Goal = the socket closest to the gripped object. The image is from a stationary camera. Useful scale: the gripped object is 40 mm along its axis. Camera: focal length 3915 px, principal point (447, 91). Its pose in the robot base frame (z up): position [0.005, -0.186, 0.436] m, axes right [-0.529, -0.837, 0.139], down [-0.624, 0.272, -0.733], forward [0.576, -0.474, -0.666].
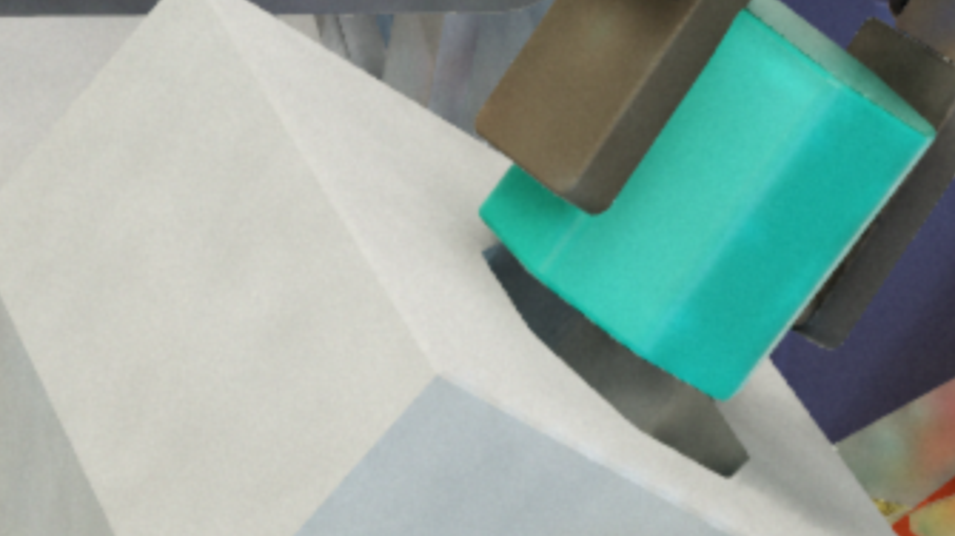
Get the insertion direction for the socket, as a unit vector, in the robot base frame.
[0.00, 0.64, -0.77]
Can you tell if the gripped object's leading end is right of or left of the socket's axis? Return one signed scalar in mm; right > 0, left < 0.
-5.0
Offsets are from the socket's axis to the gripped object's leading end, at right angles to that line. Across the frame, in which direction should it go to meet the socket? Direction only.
right
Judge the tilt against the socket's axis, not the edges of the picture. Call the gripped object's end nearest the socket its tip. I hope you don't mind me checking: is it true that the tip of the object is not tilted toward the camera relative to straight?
No
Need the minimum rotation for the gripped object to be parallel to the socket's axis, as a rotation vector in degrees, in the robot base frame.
[-1, -5, -4]
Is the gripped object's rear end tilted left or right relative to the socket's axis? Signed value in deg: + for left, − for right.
5
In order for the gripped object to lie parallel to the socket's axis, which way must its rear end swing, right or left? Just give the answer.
Right
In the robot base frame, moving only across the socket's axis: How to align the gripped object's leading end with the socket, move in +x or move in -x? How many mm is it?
4.8 mm -x
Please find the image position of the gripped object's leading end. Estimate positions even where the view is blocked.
(608, 304)
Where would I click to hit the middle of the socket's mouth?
(617, 356)
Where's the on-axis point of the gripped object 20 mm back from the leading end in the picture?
(708, 171)
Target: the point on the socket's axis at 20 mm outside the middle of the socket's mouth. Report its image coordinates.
(727, 234)
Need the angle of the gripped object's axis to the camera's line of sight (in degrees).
81
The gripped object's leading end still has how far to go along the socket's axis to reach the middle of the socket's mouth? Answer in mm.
3.8 mm
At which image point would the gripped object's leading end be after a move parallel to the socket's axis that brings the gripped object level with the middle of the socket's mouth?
(587, 327)
